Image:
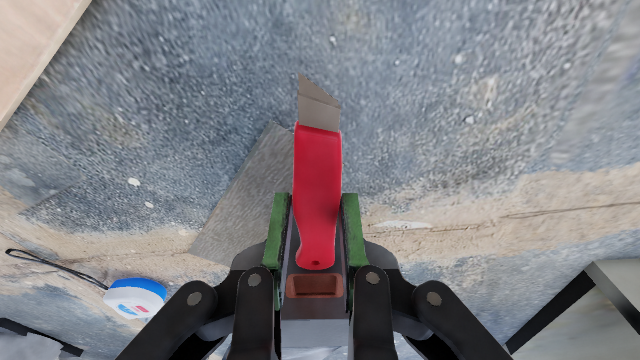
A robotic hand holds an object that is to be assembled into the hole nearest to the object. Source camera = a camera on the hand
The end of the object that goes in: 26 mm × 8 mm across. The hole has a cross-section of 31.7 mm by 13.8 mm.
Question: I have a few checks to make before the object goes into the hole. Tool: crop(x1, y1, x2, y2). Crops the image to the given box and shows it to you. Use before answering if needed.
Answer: crop(230, 140, 420, 330)
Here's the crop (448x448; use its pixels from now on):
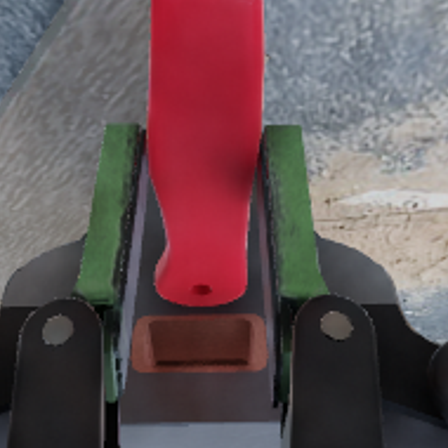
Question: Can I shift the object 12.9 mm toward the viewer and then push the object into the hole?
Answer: Not yet. Tilt the object's tail end 9° away from the viewer, pivoting on its leading end. Then make that move, and guide it straight in.
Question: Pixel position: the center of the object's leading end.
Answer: (200, 295)
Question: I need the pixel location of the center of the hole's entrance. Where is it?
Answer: (199, 342)
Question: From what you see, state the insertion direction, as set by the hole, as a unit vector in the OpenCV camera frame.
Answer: [0.01, 0.76, 0.65]
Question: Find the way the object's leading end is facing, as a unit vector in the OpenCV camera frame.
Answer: [-0.01, 0.65, 0.76]
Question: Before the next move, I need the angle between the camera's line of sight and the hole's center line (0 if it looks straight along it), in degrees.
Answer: 27
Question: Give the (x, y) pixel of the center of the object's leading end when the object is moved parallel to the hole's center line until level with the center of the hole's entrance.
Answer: (200, 300)
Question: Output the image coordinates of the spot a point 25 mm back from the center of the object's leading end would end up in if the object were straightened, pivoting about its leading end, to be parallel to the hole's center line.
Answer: (198, 246)
